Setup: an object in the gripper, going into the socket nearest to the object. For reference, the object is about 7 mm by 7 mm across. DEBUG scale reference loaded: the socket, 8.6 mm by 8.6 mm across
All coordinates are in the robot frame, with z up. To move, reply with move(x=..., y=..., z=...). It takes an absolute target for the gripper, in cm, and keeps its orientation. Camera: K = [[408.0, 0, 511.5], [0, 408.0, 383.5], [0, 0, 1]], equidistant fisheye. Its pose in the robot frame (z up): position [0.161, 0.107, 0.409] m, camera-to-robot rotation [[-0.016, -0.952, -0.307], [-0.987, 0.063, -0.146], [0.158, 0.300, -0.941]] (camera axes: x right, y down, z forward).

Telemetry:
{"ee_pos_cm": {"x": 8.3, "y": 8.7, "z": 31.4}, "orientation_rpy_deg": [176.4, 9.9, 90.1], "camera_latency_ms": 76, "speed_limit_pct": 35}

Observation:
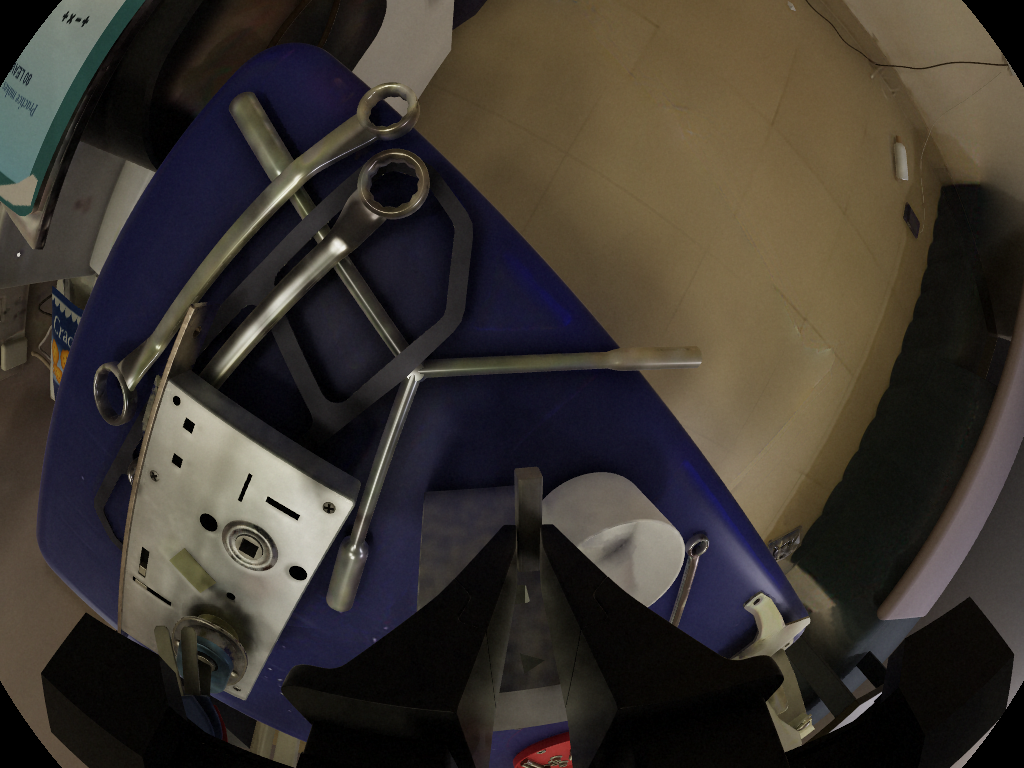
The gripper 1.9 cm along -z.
move(x=8.3, y=8.7, z=29.5)

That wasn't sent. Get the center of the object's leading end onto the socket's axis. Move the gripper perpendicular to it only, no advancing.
move(x=8.3, y=9.1, z=31.3)
